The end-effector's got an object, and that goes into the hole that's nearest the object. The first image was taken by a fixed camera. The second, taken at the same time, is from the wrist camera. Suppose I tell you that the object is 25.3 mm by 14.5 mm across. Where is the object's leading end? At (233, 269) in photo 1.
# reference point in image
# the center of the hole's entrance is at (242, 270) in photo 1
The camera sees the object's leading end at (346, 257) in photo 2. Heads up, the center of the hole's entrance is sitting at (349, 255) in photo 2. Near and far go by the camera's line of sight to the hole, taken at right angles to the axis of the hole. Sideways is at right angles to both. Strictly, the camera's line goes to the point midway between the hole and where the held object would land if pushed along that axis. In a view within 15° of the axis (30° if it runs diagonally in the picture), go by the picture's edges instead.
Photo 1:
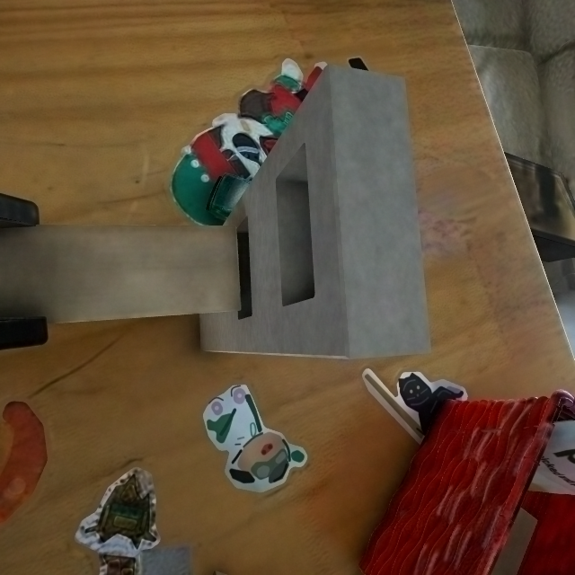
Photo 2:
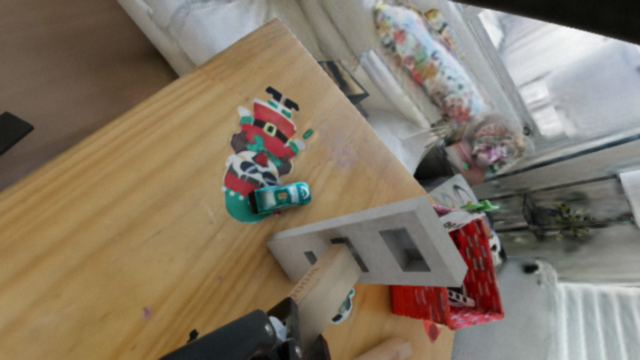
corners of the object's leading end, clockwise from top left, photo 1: (226, 233), (237, 225), (241, 310), (230, 310)
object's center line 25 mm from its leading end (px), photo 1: (149, 272)
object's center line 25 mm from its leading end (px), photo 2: (326, 284)
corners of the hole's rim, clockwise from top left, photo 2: (329, 239), (347, 236), (369, 272), (350, 272)
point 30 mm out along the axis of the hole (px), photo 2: (323, 285)
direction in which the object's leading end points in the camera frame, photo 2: [0.57, -0.50, 0.65]
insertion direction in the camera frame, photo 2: [0.61, -0.47, 0.63]
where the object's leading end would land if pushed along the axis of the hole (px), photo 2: (349, 255)
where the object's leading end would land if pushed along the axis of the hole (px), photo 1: (242, 269)
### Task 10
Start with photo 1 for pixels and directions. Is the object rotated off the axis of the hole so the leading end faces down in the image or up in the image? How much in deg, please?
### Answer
2.0° up
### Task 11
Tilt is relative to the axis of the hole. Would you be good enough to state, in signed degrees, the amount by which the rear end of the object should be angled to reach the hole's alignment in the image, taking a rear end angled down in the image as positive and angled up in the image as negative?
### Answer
-2.0°
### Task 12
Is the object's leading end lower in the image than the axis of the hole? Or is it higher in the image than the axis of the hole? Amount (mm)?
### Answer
0.1 mm higher
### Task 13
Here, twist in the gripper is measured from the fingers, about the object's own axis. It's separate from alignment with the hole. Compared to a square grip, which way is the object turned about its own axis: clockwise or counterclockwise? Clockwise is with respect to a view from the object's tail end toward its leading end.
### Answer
clockwise
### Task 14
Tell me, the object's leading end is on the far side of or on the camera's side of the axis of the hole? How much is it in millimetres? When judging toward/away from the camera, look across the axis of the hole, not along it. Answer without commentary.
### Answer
0.1 mm to the far side
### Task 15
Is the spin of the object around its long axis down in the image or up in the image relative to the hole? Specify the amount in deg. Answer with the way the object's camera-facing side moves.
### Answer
5.4° down
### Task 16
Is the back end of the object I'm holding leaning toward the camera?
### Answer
Yes.
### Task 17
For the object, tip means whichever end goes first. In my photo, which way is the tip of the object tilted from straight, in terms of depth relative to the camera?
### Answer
Away from the camera
